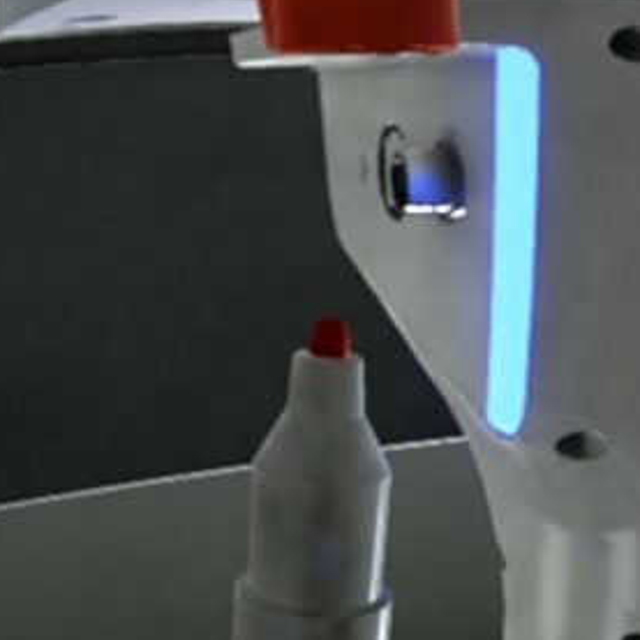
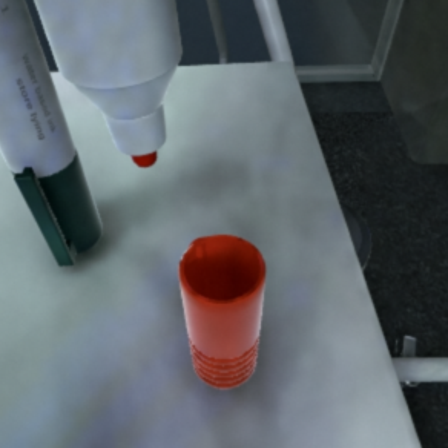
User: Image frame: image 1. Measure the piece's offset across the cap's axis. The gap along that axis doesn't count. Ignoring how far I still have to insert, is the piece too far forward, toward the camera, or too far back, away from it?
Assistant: It's too far back.
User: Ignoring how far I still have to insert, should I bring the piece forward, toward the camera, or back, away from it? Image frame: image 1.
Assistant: I should bring it forward.
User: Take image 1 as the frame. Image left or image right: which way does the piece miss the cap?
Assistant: Image left
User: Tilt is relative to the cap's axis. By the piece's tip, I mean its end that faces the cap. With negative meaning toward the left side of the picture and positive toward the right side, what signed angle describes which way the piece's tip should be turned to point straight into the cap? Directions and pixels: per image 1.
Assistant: -6°
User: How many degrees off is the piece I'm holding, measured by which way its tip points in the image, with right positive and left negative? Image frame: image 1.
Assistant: 6°
